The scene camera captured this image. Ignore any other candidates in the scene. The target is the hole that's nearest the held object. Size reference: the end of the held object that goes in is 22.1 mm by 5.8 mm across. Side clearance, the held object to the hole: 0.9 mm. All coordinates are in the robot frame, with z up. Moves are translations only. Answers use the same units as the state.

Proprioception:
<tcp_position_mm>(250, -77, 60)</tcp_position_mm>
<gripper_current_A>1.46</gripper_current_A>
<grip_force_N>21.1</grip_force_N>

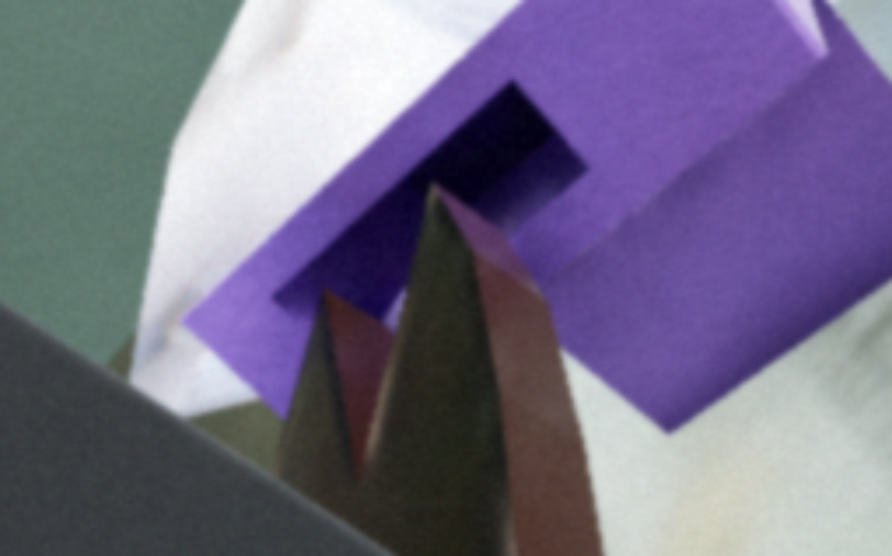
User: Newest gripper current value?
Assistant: 1.46 A
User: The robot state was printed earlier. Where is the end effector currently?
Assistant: (250, -77, 60)
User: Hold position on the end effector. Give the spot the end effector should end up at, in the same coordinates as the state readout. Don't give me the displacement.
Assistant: (250, -77, 60)
